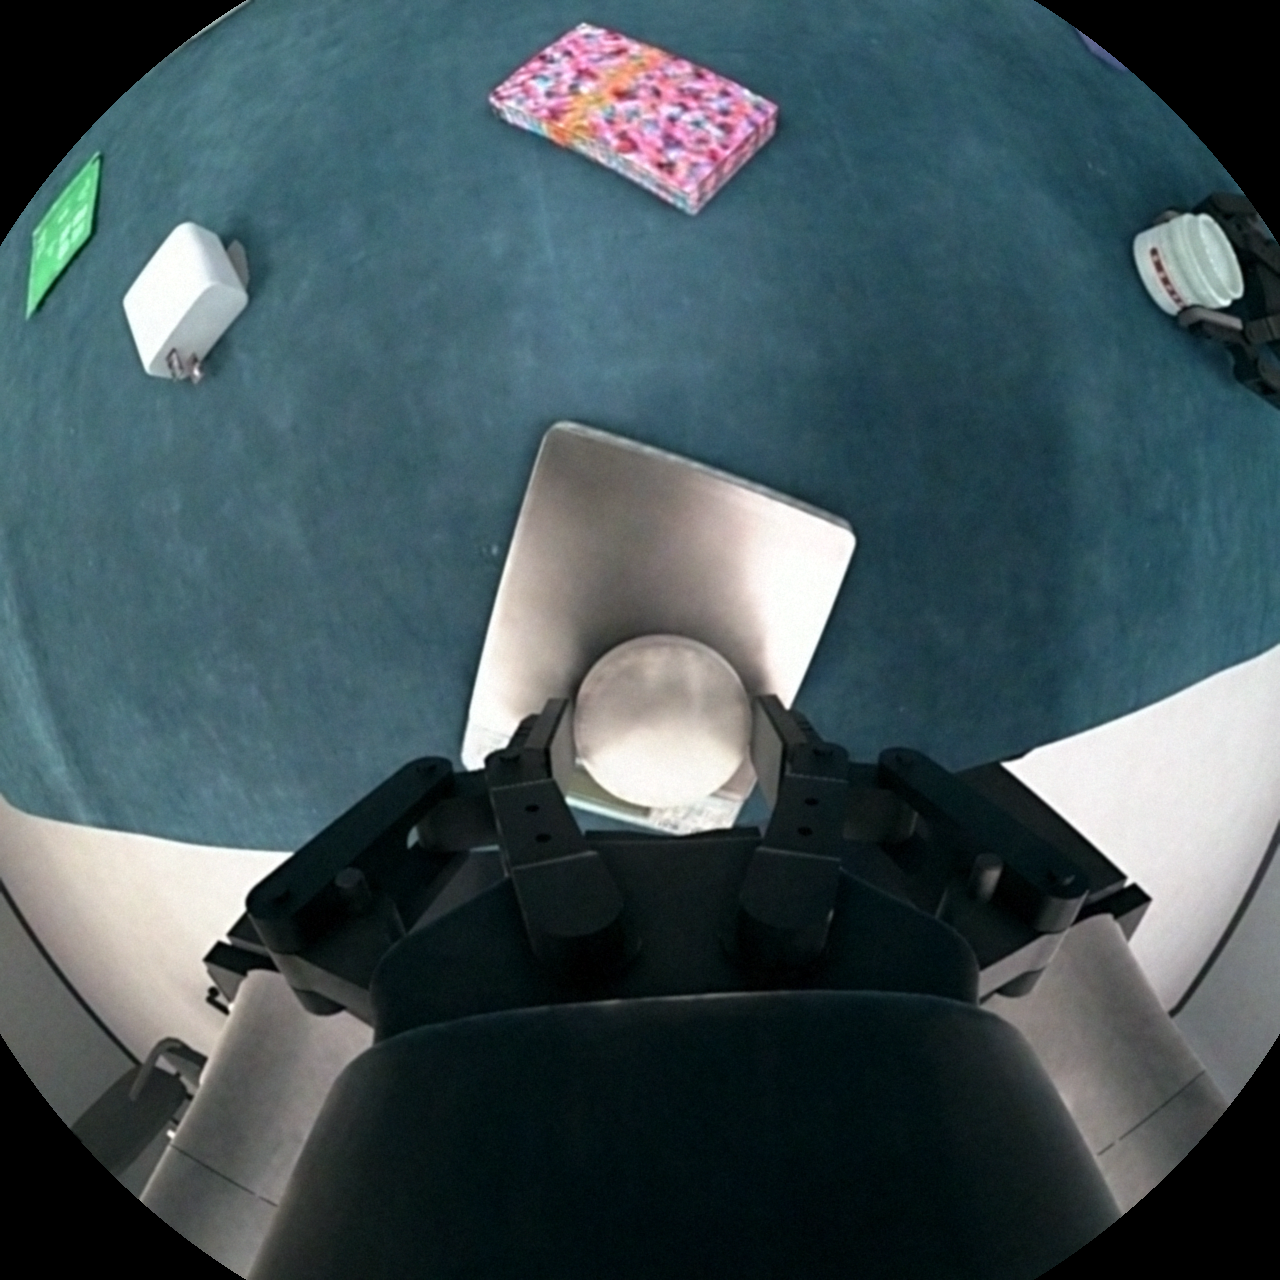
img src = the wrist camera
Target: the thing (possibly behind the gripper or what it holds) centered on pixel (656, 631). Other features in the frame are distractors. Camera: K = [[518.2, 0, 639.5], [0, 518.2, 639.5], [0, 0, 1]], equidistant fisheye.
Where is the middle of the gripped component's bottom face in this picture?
[662, 718]
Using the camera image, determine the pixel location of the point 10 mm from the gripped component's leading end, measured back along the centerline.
[663, 731]
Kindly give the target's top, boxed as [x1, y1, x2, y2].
[465, 422, 860, 805]
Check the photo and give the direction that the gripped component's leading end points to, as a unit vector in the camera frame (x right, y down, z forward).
[0.00, -0.24, 0.97]
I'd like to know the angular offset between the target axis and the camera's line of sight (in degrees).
14 degrees
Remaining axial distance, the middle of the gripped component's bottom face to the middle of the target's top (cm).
Hard to tell when looking along the axis: about 0.00 to 1.60 cm. A side view would help.
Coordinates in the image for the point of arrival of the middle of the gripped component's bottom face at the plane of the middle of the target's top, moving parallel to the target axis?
[661, 716]
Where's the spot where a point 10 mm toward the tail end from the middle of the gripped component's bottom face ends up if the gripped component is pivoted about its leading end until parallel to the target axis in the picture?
[663, 731]
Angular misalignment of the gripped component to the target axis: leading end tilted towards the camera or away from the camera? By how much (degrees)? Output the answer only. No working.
Away, 1 degree
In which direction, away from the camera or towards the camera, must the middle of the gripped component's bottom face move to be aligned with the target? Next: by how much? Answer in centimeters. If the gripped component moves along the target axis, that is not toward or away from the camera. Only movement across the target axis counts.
Towards, 2.84 cm
